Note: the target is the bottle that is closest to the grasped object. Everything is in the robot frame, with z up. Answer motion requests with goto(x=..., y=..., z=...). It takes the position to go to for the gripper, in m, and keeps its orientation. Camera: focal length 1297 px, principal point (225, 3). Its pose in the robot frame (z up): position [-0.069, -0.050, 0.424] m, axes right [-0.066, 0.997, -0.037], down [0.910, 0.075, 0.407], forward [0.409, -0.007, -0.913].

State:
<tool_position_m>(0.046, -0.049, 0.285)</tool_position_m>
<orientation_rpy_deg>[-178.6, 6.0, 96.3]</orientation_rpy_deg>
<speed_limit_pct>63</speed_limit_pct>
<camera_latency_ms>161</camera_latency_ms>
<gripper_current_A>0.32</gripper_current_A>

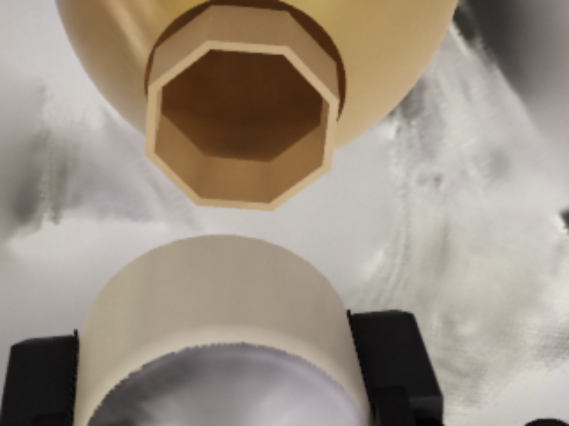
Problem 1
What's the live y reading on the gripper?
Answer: -0.049
